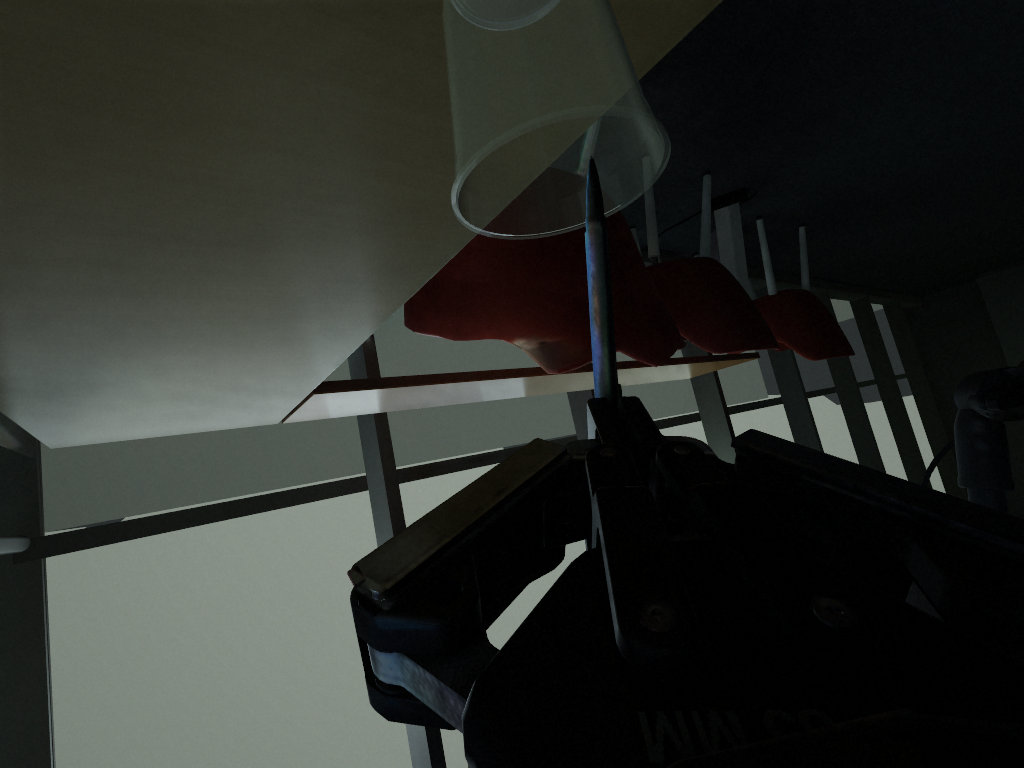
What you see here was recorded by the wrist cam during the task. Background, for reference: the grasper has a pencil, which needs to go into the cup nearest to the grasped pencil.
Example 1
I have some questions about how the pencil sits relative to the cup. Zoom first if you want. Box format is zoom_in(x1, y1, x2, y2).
zoom_in(340, 0, 920, 580)
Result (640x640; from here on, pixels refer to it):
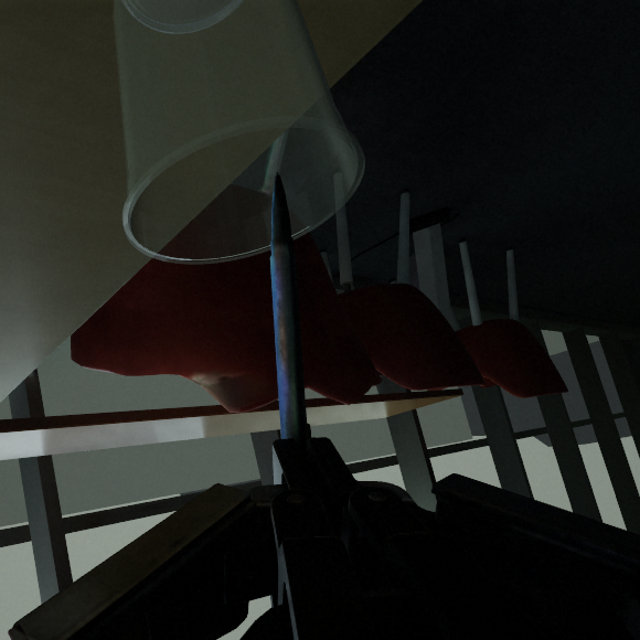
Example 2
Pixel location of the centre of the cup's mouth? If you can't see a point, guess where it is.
(242, 207)
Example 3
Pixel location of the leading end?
(277, 172)
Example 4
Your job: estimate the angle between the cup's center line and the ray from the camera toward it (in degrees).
61 degrees
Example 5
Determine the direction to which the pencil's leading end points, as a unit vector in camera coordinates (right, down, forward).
[-0.04, -0.99, 0.11]
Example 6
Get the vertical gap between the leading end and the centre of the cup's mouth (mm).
2.4 mm
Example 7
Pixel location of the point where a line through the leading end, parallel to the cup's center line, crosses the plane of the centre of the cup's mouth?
(275, 166)
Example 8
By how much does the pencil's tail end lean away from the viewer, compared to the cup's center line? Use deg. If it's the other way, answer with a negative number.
0
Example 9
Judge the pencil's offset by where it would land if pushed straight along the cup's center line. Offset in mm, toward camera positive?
19.5 mm
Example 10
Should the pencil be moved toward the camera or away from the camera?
away from the camera
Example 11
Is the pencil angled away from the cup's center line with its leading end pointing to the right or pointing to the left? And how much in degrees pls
right, 10 degrees
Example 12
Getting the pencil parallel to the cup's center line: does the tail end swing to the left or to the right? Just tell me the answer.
right
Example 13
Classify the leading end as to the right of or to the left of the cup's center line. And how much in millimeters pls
right, 15.5 mm
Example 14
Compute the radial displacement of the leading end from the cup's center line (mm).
24.9 mm
